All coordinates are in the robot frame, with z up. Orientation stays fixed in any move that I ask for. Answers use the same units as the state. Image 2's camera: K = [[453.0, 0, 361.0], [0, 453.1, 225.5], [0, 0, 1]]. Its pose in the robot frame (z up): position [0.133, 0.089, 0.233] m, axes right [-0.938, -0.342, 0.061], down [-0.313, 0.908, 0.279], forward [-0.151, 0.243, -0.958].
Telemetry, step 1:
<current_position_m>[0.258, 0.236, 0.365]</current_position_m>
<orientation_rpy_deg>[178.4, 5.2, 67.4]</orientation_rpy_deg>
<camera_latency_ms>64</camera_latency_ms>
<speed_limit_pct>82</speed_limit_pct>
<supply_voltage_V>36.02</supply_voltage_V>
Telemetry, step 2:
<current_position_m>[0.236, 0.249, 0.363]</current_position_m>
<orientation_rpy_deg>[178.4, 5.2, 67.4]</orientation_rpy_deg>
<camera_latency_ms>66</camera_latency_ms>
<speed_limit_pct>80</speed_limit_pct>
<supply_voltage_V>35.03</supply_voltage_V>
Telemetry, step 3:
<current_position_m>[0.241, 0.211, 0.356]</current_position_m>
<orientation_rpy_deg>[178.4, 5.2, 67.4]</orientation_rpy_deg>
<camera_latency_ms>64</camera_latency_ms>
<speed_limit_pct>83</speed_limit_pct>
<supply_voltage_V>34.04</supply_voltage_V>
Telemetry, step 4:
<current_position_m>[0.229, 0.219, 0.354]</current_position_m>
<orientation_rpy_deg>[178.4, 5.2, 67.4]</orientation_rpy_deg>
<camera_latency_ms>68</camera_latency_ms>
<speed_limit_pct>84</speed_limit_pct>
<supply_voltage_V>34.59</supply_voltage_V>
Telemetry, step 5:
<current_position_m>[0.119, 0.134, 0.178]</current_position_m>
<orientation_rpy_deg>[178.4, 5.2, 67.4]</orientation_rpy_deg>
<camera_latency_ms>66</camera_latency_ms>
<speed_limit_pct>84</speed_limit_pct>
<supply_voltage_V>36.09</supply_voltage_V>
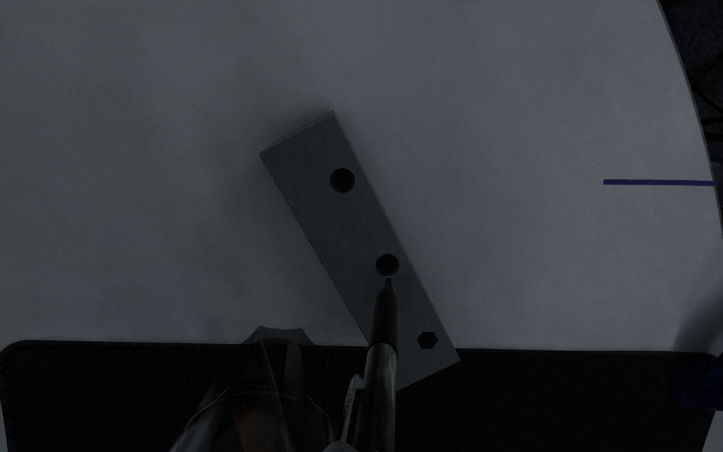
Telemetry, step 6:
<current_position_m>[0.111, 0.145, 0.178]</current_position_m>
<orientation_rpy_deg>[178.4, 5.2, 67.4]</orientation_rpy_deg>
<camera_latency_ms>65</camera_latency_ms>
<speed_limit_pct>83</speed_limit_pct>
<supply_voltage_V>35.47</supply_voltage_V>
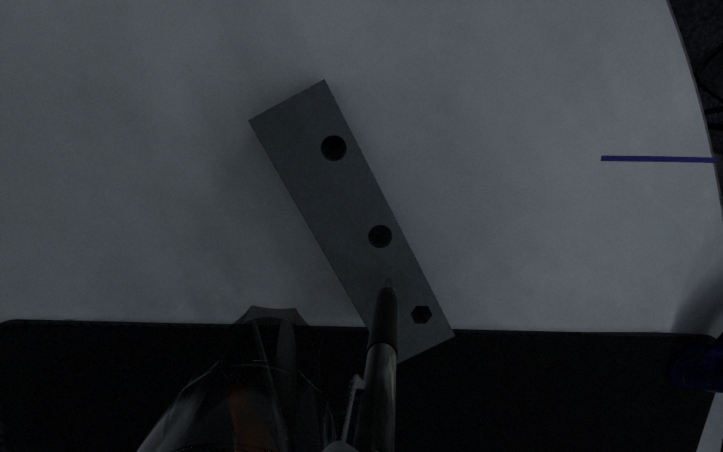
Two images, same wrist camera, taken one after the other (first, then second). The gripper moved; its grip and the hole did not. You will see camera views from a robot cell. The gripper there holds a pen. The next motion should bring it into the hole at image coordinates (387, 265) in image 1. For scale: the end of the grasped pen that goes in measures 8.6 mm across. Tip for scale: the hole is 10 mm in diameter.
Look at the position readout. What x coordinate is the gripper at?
0.111

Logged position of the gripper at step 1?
[0.258, 0.236, 0.365]

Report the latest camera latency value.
65 ms

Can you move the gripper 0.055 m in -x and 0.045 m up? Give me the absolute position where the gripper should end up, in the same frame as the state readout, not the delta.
[0.056, 0.145, 0.223]
